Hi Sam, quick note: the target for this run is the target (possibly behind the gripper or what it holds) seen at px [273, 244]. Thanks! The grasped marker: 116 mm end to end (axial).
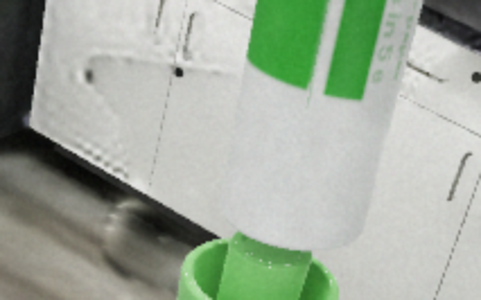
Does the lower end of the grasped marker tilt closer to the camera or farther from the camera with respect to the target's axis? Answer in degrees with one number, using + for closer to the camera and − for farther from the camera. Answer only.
2

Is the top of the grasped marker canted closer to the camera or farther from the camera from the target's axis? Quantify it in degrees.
Farther, 2°

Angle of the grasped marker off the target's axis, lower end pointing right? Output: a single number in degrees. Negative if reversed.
3

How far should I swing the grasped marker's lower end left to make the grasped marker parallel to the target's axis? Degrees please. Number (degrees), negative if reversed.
3

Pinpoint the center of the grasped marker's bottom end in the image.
(292, 218)

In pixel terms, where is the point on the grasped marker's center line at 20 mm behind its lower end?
(327, 63)

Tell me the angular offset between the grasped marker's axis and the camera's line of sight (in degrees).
63°

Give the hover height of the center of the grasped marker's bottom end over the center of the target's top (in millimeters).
3.3 mm

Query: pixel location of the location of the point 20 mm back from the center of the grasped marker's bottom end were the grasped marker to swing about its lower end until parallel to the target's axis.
(335, 67)

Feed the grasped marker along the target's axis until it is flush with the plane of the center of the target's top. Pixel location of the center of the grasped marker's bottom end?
(286, 241)

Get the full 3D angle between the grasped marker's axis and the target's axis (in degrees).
4°
